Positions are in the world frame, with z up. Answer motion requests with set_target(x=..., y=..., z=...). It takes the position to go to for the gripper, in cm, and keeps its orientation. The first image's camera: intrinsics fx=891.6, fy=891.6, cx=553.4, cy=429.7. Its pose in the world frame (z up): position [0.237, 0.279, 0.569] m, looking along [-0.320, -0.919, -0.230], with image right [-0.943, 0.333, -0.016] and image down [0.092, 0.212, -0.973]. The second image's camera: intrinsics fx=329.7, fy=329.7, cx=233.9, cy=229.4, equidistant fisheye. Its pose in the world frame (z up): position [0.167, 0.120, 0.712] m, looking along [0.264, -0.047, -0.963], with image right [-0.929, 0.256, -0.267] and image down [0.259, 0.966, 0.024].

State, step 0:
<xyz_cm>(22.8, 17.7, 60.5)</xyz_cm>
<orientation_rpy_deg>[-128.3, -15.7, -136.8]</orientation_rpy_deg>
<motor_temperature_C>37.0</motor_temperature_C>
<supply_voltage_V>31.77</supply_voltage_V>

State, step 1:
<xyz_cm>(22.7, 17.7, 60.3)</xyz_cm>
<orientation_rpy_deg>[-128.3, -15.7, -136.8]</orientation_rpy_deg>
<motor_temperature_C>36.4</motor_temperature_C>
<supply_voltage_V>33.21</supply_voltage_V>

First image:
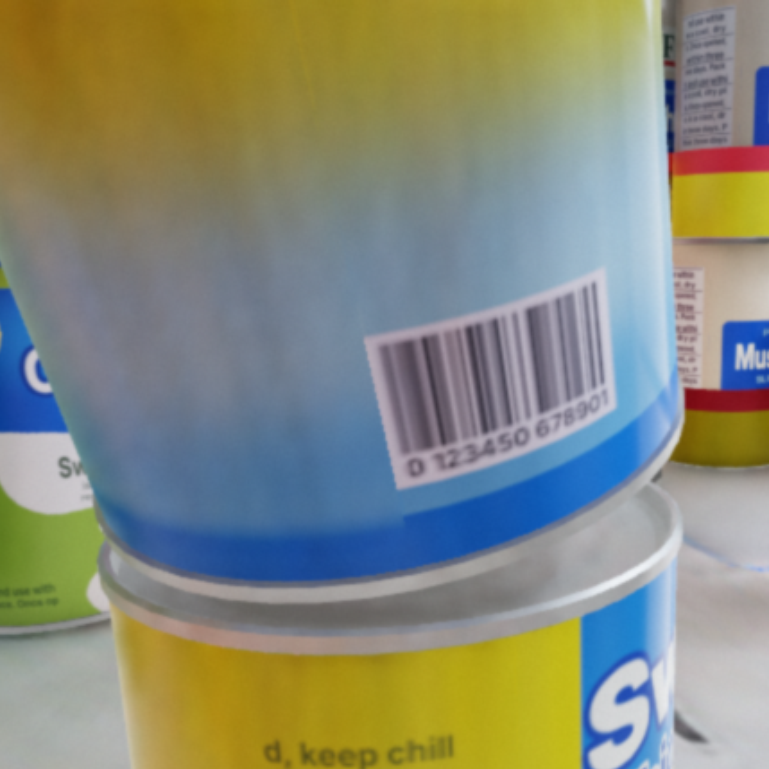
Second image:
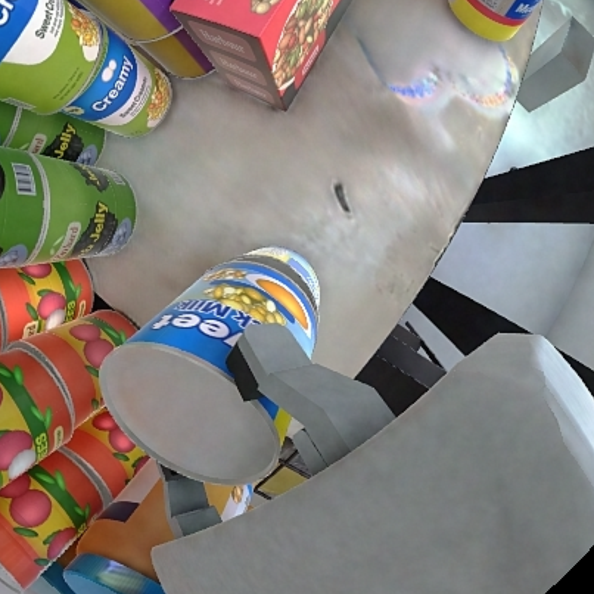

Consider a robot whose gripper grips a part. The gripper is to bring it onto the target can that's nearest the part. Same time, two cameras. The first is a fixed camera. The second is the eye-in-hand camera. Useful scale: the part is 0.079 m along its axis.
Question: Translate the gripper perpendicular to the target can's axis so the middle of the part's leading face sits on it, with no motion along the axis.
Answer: set_target(x=22.7, y=17.7, z=60.3)
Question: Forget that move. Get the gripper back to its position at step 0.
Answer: set_target(x=22.8, y=17.7, z=60.5)
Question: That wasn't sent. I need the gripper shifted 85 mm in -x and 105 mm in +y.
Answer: set_target(x=14.2, y=28.2, z=60.3)
